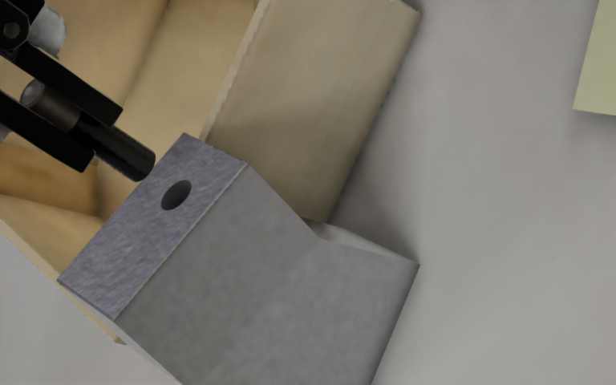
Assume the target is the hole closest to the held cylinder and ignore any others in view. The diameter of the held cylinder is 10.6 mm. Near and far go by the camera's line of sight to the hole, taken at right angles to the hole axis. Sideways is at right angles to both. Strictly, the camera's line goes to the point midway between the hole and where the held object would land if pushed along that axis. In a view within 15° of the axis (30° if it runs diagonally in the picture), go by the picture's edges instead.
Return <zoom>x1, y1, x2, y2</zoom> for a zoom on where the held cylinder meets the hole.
<zoom>0, 60, 220, 280</zoom>
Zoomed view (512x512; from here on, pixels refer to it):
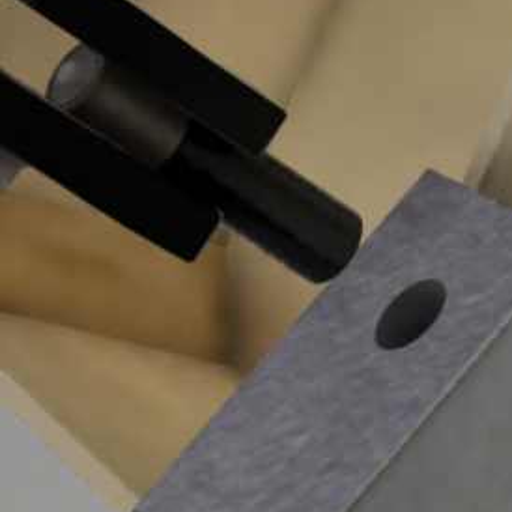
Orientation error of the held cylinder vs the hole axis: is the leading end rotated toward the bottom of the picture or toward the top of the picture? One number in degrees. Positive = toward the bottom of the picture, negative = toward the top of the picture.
-10
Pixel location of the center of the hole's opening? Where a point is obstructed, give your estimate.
[410, 314]
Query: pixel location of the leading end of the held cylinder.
[333, 247]
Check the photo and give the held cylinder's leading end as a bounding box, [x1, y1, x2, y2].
[303, 209, 363, 284]
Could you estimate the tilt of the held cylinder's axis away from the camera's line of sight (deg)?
58°
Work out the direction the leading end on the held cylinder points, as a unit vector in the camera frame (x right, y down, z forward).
[0.66, 0.46, 0.60]
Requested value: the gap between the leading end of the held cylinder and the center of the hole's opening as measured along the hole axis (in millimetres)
13 mm
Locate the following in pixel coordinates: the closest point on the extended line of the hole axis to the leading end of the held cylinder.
[347, 251]
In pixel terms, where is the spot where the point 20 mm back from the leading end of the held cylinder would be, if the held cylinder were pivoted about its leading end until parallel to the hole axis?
[231, 146]
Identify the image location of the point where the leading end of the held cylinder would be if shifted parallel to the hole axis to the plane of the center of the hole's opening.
[397, 310]
